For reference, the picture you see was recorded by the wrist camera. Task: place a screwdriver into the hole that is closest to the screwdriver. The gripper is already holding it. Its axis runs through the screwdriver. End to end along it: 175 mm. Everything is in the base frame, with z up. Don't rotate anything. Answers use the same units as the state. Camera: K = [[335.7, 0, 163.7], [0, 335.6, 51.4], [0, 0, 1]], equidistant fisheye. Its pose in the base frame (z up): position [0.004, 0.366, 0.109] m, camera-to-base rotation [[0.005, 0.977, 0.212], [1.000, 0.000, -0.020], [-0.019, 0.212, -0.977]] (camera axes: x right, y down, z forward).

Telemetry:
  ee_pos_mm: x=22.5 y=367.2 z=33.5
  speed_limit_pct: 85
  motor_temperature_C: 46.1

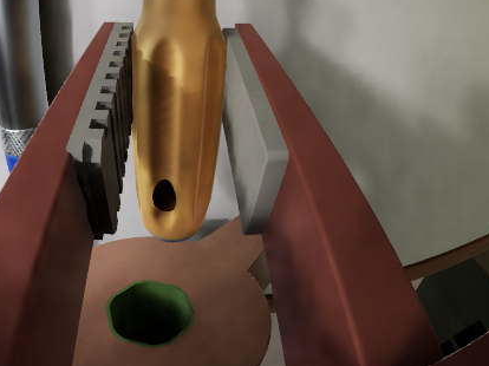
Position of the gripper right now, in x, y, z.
x=22.5 y=367.2 z=33.5

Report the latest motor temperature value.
46.1 C

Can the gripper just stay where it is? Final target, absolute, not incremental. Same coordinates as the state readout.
x=22.5 y=367.2 z=33.5
